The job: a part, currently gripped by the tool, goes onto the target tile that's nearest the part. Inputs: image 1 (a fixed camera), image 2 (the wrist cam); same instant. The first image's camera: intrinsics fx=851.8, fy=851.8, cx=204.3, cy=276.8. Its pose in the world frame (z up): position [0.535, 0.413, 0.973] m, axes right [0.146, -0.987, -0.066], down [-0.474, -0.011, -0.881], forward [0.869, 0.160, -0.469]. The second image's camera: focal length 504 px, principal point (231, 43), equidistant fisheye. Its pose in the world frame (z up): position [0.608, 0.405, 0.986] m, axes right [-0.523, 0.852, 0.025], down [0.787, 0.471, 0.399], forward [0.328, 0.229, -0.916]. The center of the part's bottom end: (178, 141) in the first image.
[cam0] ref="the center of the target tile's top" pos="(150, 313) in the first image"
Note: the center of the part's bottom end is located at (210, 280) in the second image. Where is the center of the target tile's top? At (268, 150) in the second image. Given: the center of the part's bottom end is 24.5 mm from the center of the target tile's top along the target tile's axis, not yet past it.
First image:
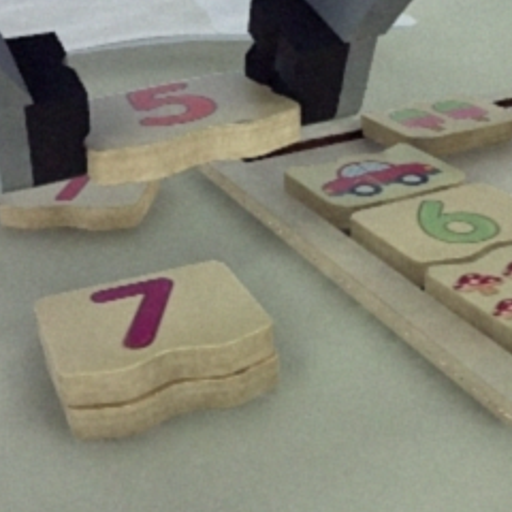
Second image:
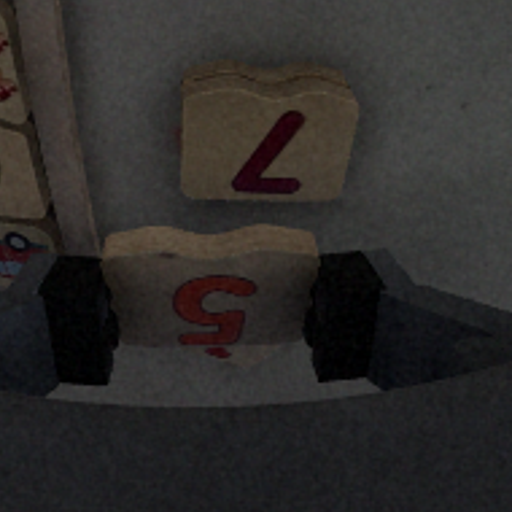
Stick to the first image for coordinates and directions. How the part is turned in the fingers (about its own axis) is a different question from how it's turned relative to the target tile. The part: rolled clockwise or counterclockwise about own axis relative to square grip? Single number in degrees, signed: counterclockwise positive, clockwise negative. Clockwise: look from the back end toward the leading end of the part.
0
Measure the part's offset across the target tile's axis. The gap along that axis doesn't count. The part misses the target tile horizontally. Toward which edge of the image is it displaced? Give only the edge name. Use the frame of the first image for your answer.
right
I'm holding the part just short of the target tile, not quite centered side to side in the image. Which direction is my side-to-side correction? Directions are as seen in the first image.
Leftward.
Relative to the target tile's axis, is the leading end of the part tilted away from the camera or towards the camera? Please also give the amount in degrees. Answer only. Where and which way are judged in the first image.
1° away
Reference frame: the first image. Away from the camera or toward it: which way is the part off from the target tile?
away
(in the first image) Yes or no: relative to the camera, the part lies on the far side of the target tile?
Yes
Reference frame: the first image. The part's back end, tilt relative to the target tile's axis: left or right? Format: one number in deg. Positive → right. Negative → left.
-1
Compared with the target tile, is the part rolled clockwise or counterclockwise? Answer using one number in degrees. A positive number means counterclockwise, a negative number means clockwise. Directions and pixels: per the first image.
3
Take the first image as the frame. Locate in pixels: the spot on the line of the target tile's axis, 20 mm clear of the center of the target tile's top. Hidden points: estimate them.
(137, 203)
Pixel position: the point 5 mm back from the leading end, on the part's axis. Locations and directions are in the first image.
(175, 112)
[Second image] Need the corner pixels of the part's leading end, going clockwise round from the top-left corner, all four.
(101, 223), (316, 220), (300, 319), (122, 322)
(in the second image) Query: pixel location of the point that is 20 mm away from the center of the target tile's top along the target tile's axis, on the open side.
(277, 216)
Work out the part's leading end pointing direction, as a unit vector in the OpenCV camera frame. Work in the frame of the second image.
[-0.05, -0.38, 0.92]
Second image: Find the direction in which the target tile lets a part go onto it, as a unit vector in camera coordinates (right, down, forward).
[-0.03, -0.40, 0.92]
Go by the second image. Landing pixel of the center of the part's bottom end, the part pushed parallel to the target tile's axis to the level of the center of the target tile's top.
(211, 194)
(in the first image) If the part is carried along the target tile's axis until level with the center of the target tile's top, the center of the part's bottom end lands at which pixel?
(189, 268)
